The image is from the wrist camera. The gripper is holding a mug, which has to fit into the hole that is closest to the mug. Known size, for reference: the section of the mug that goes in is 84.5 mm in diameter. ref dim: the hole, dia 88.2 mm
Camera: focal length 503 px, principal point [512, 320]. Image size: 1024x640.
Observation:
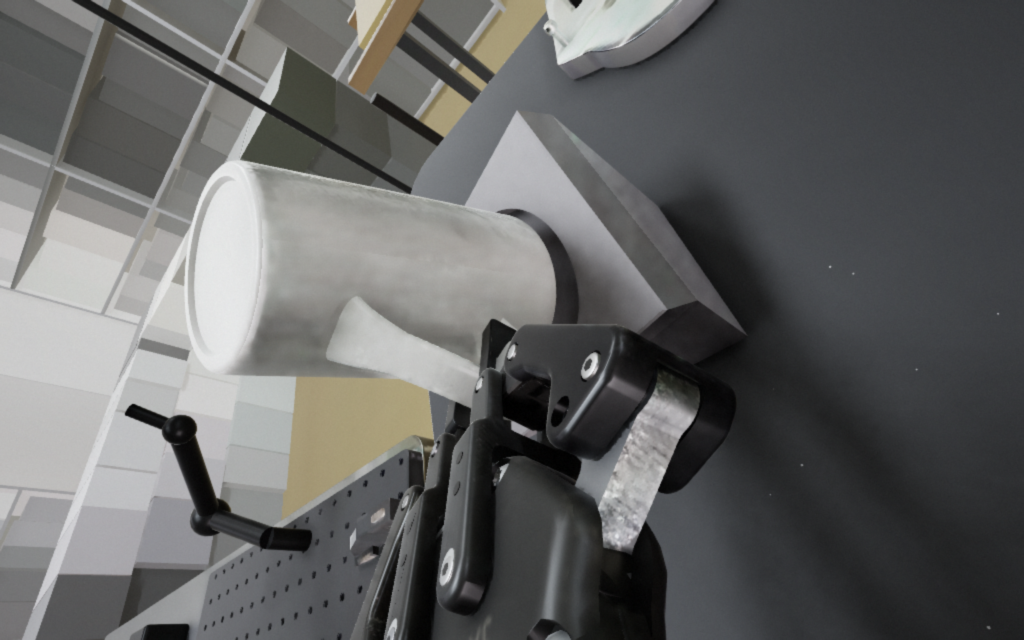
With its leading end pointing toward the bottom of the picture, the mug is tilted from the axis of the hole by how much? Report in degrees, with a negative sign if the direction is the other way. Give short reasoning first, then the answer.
Leading end at [491, 297]
50 mm back along its center line: [410, 288]
If it were straight, that would be at [405, 314]
The difference has a component of 24.4 px toward the top of the picture
At about 2.28 px/mm, that's 24.4 / 2.28 = 10.7 mm
Its rear end leans asin(10.7 / 50) = 12° that way, so its leading end points toward the bottom of the picture
=> 12

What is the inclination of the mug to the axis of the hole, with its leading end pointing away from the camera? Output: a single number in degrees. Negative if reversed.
8

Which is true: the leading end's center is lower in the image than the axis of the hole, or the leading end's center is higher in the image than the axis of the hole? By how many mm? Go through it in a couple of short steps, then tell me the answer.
Leading end at [491, 297], hole at [514, 293]
Gap along the axis ≈ 16.5 mm
Pushed straight in, it lands at [514, 293]
Its miss has a component of 0.2 px toward the top of the picture
Scale that way ≈ 1.89 px/mm
Offset = 0.2 / 1.89 = 0.1 mm
=> higher, 0.1 mm

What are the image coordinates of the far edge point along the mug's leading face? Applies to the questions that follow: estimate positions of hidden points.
[437, 306]

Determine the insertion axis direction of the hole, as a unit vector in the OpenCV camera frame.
[0.74, -0.18, 0.65]

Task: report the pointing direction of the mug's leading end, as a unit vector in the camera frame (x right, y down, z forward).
[0.67, 0.05, 0.74]

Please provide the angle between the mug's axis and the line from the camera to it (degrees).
45°
